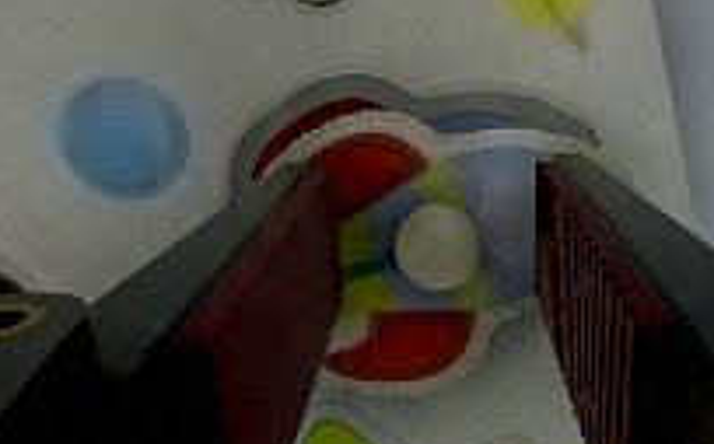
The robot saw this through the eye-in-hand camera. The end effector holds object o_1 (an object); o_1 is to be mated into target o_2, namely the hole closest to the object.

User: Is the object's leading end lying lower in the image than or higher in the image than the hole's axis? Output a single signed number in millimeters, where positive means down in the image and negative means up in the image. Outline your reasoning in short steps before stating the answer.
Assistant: Leading end at (420, 247), hole at (398, 210)
Gap along the axis ≈ 6.3 mm
Pushed straight in, it lands at (415, 239)
Its miss has a component of 29.3 px down in the image
Scale that way ≈ 5.69 px/mm
Offset = 29.3 / 5.69 = 5.1 mm
Answer: 5.1
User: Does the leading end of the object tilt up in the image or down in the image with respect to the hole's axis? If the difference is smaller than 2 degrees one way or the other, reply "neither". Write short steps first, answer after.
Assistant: Leading end at (420, 247)
10 mm back along its center line: (418, 254)
If it were straight, that would be at (429, 262)
The difference has a component of 7.4 px up in the image
At about 6.25 px/mm, that's 7.4 / 6.25 = 1.2 mm
Its rear end leans asin(1.2 / 10) = 7° that way, so its leading end points down in the image
Answer: Down
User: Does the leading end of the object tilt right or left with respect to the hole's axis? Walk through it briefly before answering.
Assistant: Leading end at (420, 247)
10 mm back along its center line: (418, 254)
If it were straight, that would be at (429, 262)
The difference has a component of 10.2 px left
At about 6.38 px/mm, that's 10.2 / 6.38 = 1.6 mm
Its rear end leans asin(1.6 / 10) = 9° that way, so its leading end points right
Answer: Right
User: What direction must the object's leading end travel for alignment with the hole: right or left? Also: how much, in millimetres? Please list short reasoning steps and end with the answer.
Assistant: Leading end at (420, 247), hole at (398, 210)
Gap along the axis ≈ 6.3 mm
Pushed straight in, it lands at (415, 239)
Its miss has a component of 16.9 px right
Scale that way ≈ 5.74 px/mm
Offset = 16.9 / 5.74 = 2.9 mm
Answer: 2.9 mm left
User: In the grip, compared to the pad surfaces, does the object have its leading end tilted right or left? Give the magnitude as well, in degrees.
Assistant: 0 degrees
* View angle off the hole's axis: 12 degrees
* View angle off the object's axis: 7 degrees
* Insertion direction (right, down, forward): [-0.19, -0.32, 0.93]
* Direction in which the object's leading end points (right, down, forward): [-0.02, -0.21, 0.98]
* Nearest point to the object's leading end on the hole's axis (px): (402, 217)
